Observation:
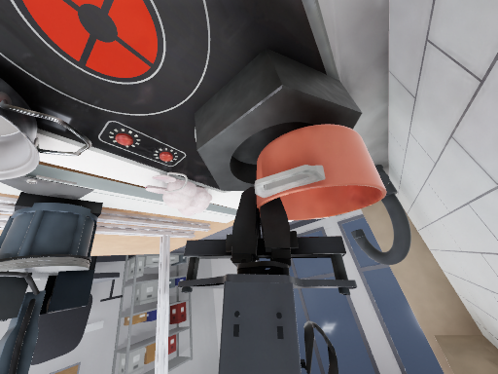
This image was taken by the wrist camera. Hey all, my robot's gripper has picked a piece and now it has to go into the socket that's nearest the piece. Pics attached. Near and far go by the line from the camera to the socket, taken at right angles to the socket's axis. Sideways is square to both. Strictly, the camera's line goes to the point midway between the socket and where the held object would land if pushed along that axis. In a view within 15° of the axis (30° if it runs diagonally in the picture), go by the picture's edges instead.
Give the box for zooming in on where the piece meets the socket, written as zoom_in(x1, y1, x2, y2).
zoom_in(150, 0, 450, 300)
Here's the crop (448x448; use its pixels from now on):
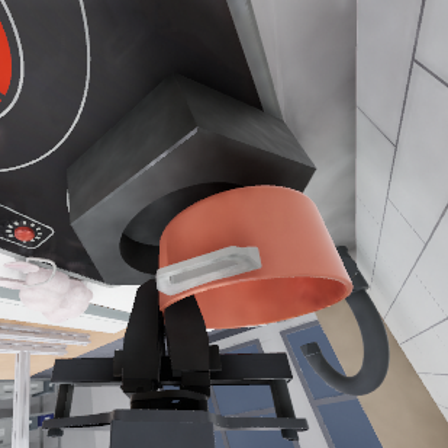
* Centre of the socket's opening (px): (190, 239)
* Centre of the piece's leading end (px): (231, 233)
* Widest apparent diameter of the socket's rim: 150 px
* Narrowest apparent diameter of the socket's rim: 82 px
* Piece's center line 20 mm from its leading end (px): (238, 266)
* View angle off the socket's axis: 57°
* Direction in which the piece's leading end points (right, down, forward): [-0.05, -0.92, 0.38]
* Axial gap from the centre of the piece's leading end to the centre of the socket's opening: 6.8 mm
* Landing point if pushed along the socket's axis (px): (227, 223)
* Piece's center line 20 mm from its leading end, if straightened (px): (244, 264)
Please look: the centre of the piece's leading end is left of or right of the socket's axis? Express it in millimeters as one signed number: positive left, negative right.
-22.0
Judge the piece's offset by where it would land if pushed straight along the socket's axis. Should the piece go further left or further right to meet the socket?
left
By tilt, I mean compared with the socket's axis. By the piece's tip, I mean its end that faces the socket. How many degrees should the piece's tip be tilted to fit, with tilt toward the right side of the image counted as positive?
-9°
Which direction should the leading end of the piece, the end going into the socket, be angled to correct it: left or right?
left
